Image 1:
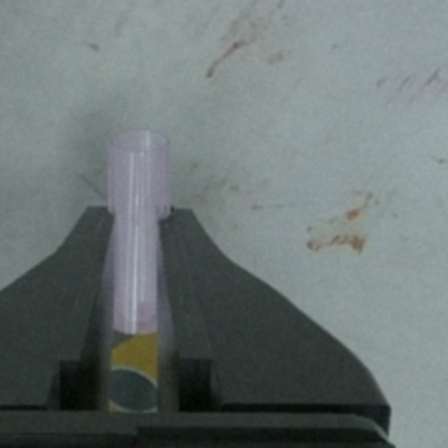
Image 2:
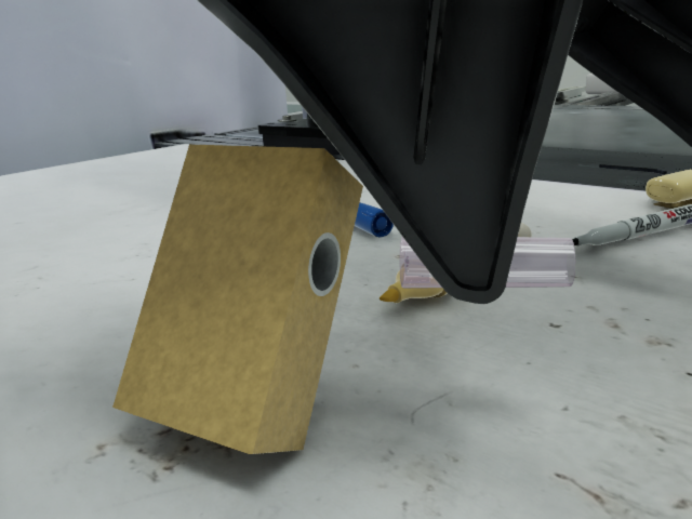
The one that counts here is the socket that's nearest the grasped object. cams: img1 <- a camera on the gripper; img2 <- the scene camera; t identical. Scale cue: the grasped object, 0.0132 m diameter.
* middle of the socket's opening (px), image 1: (130, 389)
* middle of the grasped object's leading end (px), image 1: (137, 317)
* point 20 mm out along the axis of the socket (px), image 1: (159, 317)
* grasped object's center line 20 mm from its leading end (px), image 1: (139, 233)
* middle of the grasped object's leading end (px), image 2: (402, 261)
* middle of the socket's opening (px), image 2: (325, 264)
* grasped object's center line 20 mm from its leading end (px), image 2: (484, 262)
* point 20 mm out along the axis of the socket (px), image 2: (396, 274)
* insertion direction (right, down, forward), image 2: [-0.88, -0.12, 0.45]
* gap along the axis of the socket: 20 mm
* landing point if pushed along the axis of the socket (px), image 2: (333, 253)
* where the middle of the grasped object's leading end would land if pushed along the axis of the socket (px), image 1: (110, 389)
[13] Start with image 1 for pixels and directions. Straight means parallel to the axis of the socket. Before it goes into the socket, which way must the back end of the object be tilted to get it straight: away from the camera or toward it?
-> The back end must be tilted 4.5° away from the camera.
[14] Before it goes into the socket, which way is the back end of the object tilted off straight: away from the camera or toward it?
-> The back end is tilted 4.5° toward the camera.
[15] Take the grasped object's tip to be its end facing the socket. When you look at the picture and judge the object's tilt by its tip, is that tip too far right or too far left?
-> The tip is too far right.
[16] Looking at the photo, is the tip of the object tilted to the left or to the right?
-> To the right.
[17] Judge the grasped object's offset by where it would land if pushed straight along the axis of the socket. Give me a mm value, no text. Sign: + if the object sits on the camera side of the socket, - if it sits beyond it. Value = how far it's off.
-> 3
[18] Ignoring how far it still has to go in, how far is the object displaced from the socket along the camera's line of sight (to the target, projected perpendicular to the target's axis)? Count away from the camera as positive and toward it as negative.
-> -3 mm
